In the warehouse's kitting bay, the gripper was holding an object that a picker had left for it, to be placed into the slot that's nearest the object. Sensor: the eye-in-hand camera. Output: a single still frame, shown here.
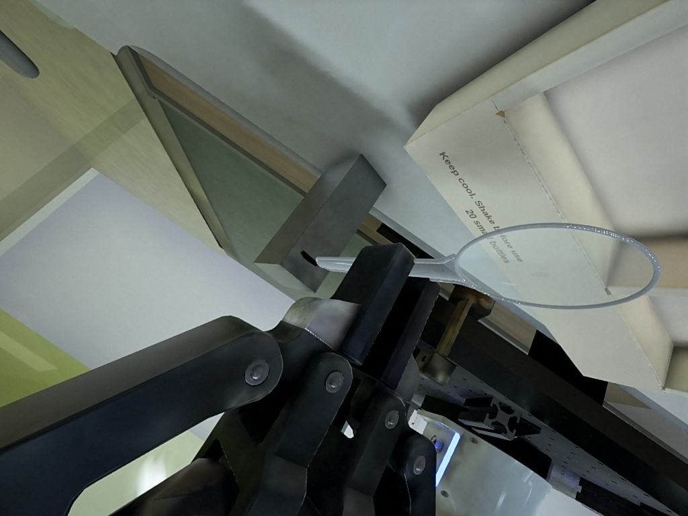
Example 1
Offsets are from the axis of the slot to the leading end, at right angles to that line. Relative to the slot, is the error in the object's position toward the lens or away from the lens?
Away from the lens
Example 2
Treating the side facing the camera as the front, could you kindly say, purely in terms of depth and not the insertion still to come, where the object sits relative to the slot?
Behind it
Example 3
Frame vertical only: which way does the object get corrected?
Toward the top
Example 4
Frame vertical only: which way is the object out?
Toward the bottom
